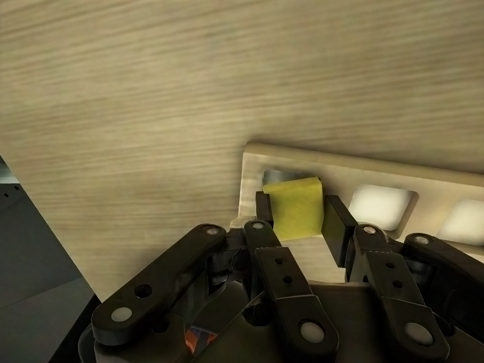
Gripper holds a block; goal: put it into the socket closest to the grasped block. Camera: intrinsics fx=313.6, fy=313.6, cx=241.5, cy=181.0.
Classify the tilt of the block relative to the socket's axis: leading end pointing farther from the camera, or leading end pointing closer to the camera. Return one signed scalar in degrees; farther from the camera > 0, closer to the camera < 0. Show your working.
Leading end at x=293, y=205
10 mm back along its center line: x=295, y=213
If it were straight, that would be at x=291, y=216
The difference has a component of 2.9 px closer to the camera
At about 1.44 px/mm, that's 2.9 / 1.44 = 2.0 mm
Its back end leans asin(2.0 / 10) = 12° that way, so its leading end points farther from the camera
=> 12

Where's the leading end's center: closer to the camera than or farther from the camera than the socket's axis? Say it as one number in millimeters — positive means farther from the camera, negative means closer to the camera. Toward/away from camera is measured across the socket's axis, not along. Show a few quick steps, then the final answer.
Leading end at x=293, y=205, socket at x=288, y=198
Gap along the axis ≈ 7.8 mm
Pushed straight in, it lands at x=293, y=197
Its miss has a component of 2.1 px closer to the camera
Scale that way ≈ 1.37 px/mm
Offset = 2.1 / 1.37 = 1.5 mm
=> -1.5

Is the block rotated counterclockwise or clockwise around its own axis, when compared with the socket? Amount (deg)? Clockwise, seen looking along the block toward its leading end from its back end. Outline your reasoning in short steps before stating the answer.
Across its leading end, its midline runs from x=266, y=209 to x=319, y=201
Matched to the socket, that would run from x=266, y=203 to x=319, y=207
So it's rolled about 15° counterclockwise
=> 15° counterclockwise

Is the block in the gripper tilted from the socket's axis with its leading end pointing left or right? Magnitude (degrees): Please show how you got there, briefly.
Leading end at x=293, y=205
10 mm back along its center line: x=295, y=213
If it were straight, that would be at x=291, y=216
The difference has a component of 3.4 px right
At about 1.89 px/mm, that's 3.4 / 1.89 = 1.8 mm
Its back end leans asin(1.8 / 10) = 10° that way, so its leading end points left
=> 10° left

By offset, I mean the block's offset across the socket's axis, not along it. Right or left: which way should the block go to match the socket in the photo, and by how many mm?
Left, 3.0 mm

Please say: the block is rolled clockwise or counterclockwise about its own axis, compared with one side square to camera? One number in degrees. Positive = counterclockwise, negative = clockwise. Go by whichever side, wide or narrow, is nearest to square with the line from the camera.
-9

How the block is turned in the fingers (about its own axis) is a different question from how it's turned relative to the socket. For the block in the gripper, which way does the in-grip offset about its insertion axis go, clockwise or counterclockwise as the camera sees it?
counterclockwise

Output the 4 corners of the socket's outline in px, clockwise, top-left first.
x=263, y=168, x=323, y=177, x=311, y=226, x=257, y=217

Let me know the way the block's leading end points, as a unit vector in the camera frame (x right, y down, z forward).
[0.00, -0.38, 0.92]

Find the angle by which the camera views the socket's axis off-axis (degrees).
37
